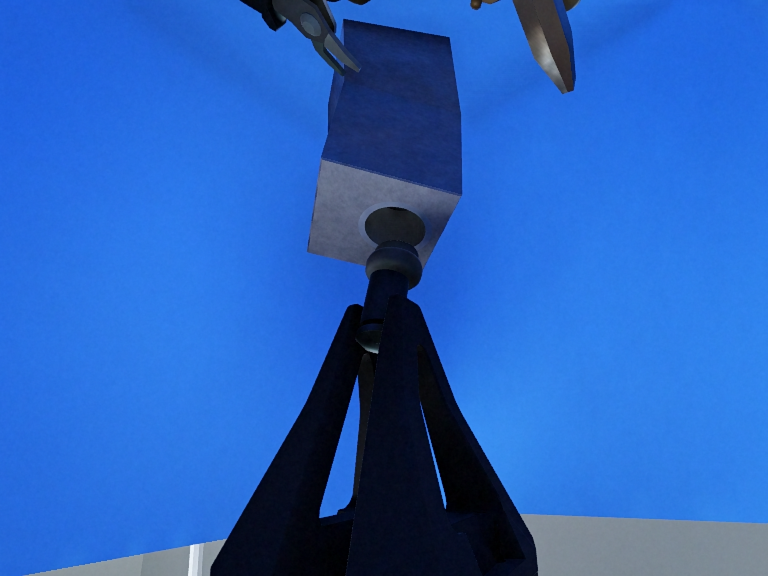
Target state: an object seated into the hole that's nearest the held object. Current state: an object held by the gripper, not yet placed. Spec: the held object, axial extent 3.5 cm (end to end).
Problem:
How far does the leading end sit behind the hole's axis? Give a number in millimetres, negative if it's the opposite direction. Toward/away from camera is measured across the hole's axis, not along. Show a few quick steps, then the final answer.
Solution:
Leading end at (396, 252), hole at (395, 229)
Gap along the axis ≈ 8.6 mm
Pushed straight in, it lands at (398, 234)
Its miss has a component of 4.1 px away from the viewer
Scale that way ≈ 2.0 px/mm
Offset = 4.1 / 2.0 = 2.0 mm
So: 2.0

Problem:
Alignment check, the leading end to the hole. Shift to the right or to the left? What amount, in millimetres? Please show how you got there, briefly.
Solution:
Leading end at (396, 252), hole at (395, 229)
Gap along the axis ≈ 8.6 mm
Pushed straight in, it lands at (398, 234)
Its miss has a component of 4.3 px to the right
Scale that way ≈ 2.85 px/mm
Offset = 4.3 / 2.85 = 1.5 mm
So: 1.5 mm left
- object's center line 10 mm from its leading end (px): (393, 275)
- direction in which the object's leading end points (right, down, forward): [0.13, -0.80, 0.59]
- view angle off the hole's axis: 46°
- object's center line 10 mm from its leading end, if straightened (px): (394, 275)
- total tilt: 2°
